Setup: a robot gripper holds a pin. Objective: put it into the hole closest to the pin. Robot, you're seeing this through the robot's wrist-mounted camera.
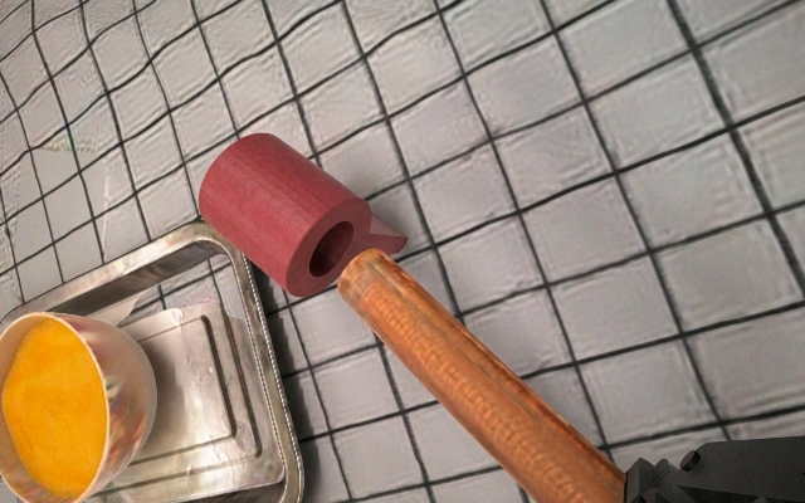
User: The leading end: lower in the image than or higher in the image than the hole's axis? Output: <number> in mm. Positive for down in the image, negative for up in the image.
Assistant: 0.1

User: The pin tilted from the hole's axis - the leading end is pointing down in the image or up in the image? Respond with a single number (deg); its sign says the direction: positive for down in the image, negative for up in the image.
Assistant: -5

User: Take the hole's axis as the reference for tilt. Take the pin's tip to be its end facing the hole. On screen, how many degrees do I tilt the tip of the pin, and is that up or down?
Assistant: 5°, down

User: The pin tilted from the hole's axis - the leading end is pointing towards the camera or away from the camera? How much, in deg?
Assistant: 5 deg away

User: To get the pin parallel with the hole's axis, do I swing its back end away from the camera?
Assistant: yes
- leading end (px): [359, 271]
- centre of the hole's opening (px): [331, 249]
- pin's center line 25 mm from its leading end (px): [400, 312]
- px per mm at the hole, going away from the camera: 1.1
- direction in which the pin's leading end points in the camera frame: [-0.67, -0.60, 0.44]
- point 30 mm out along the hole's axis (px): [386, 292]

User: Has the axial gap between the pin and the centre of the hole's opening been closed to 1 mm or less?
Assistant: no
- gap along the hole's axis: 15.5 mm
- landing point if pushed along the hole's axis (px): [331, 249]
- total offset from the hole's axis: 0.1 mm
